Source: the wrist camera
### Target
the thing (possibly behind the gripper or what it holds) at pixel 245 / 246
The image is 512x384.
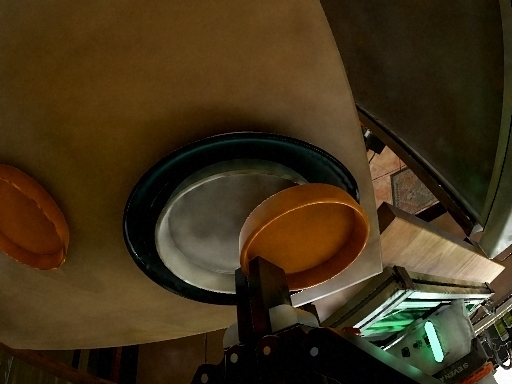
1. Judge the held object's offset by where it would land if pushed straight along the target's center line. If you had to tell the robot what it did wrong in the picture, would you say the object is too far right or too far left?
I'd say it's too far right.
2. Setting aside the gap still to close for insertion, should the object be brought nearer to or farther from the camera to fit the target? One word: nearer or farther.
farther
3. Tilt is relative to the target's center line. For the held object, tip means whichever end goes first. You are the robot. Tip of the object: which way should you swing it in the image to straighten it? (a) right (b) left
a
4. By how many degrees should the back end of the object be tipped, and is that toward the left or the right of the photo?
3.3°, toward the left.
